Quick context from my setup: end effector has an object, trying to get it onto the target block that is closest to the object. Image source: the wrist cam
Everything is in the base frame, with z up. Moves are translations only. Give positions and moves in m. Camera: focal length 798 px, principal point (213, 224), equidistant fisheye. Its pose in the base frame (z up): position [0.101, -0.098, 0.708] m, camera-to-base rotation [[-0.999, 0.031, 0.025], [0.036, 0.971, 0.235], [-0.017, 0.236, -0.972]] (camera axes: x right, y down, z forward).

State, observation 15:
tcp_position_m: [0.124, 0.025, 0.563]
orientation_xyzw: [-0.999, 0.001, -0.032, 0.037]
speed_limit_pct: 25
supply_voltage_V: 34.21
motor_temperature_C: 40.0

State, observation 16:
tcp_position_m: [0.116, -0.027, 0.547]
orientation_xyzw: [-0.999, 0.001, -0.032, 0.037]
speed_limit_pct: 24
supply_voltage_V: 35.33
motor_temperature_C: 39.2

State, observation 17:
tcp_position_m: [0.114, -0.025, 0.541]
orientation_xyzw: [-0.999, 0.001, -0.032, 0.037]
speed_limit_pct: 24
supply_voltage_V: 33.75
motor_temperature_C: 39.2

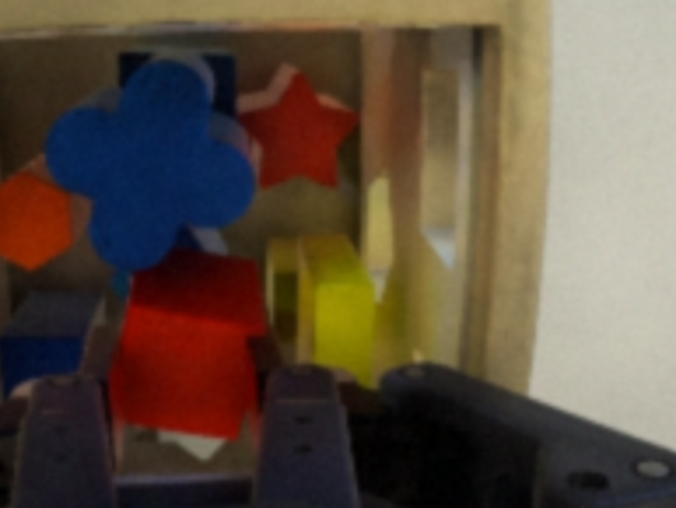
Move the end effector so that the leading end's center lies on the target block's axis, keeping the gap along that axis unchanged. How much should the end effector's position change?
[0.007, 0.005, 0.000]

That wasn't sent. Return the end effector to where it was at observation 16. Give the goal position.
[0.116, -0.027, 0.547]

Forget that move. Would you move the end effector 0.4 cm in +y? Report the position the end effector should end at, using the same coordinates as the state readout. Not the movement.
[0.114, -0.021, 0.541]
